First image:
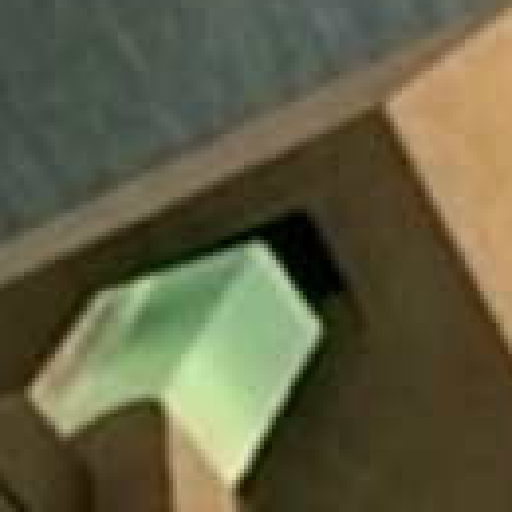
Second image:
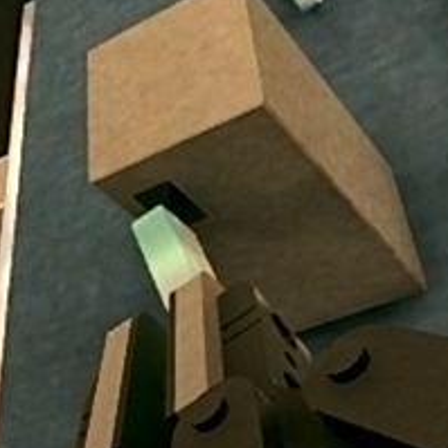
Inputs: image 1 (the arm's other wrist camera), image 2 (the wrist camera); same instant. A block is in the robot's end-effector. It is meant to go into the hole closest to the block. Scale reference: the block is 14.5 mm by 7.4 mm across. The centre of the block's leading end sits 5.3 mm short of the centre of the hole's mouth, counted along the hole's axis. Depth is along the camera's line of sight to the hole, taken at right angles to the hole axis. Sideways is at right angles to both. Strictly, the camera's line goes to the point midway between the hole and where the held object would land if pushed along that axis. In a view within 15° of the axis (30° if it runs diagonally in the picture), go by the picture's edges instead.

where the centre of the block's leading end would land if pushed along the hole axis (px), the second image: (161, 206)
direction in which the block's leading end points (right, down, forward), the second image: [-0.31, -0.68, 0.67]
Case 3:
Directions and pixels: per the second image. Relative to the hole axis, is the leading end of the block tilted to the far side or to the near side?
far side
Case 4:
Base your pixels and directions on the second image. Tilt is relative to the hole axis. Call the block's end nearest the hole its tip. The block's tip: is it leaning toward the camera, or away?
away
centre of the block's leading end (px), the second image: (162, 228)
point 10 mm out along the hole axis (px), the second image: (174, 247)
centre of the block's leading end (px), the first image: (208, 309)
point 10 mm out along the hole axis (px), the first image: (170, 366)
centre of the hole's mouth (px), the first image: (242, 306)
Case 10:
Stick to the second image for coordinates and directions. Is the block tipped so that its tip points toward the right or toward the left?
Its tip points toward the left.
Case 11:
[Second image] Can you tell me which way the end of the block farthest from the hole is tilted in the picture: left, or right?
Right
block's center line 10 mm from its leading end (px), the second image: (180, 266)
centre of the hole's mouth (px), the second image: (171, 206)
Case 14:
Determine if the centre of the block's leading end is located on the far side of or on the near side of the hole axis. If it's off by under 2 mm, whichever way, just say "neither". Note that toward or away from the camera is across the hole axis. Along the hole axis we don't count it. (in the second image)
neither
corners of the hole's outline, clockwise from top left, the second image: (130, 196), (168, 179), (210, 217), (173, 232)
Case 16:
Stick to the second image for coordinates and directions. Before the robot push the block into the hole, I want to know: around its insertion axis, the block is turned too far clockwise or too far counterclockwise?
Too far clockwise
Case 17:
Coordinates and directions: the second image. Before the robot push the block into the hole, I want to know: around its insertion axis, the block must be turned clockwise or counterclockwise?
Counterclockwise
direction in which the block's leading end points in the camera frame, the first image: [0.39, -0.50, 0.77]
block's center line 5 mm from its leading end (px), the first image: (176, 359)
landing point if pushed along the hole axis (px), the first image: (246, 279)
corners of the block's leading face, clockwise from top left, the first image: (97, 291), (262, 237), (326, 328), (159, 375)
